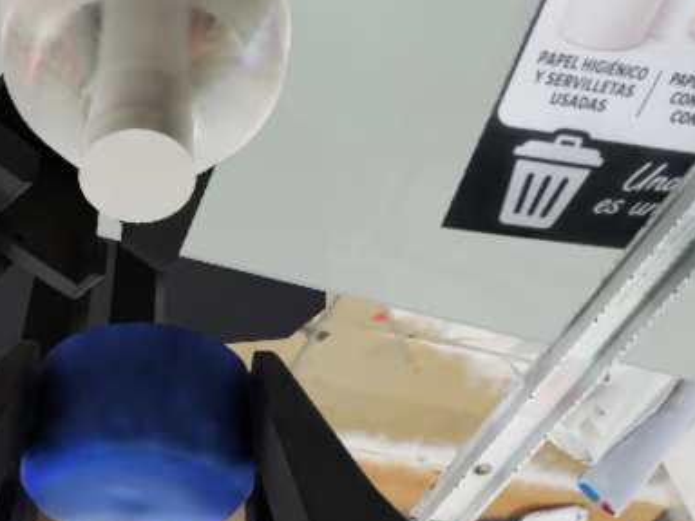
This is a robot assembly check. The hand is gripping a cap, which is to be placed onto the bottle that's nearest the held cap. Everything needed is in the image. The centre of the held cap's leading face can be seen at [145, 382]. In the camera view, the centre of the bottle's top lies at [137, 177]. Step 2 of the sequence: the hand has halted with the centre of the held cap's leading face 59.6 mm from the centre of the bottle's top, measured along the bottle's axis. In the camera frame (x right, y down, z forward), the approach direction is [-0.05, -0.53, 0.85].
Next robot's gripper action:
Swing the cap's rear end 9° nearer to the camera, pivoting on its leading end. Move the cap 3.1 mm to the left and 10.6 mm further from the camera. Then guide it straight on.
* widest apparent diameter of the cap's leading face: 210 px
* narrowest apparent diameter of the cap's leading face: 111 px
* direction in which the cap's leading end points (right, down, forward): [-0.01, -0.65, 0.76]
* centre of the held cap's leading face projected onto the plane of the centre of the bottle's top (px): [155, 136]
